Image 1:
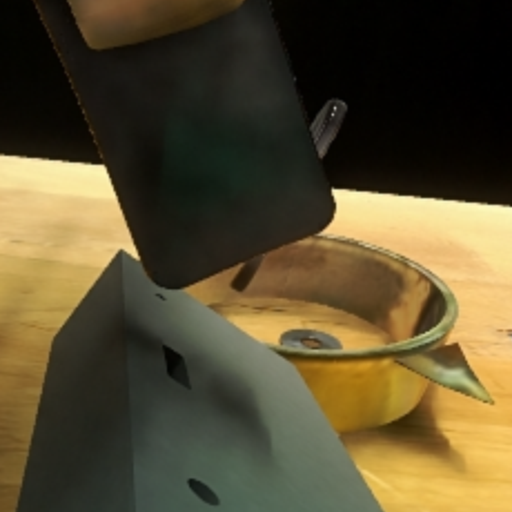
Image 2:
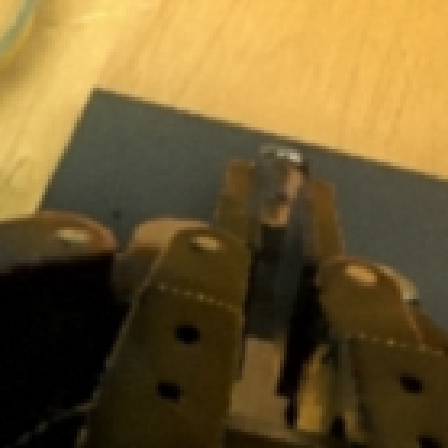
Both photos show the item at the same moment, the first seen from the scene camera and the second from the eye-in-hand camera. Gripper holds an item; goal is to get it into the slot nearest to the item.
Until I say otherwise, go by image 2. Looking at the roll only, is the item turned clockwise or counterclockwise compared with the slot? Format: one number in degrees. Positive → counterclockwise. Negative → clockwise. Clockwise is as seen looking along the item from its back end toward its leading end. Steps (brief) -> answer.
Across its leading end, its midline runs from (245, 211) to (284, 227)
Matched to the slot, that would run from (244, 213) to (285, 224)
So it's rolled about 7° clockwise
=> -7
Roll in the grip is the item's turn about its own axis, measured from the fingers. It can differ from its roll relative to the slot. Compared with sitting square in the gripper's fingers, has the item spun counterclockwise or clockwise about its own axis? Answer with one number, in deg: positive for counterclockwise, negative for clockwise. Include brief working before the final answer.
Across its leading end, its midline runs from (245, 211) to (284, 227)
Square in the fingers, that would run from (244, 214) to (285, 224)
So it's rolled about 10° clockwise
=> -10
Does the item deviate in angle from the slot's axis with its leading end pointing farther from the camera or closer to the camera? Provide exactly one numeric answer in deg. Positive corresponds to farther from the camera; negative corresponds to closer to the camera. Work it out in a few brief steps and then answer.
Leading end at (264, 219)
20 mm back along its center line: (282, 169)
If it were straight, that would be at (283, 157)
The difference has a component of 11.2 px closer to the camera
At about 4.31 px/mm, that's 11.2 / 4.31 = 2.6 mm
Its back end leans asin(2.6 / 20) = 7° that way, so its leading end points farther from the camera
=> 7
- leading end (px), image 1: (233, 287)
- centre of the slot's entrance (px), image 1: (176, 365)
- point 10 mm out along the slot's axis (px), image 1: (224, 300)
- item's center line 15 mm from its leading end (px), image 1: (294, 180)
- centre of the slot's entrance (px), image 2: (254, 251)
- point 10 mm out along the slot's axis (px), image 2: (262, 224)
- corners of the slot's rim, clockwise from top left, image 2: (229, 237), (282, 251), (279, 265), (226, 251)
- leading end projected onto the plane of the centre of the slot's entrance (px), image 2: (254, 252)
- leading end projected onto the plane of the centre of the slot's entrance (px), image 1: (174, 365)
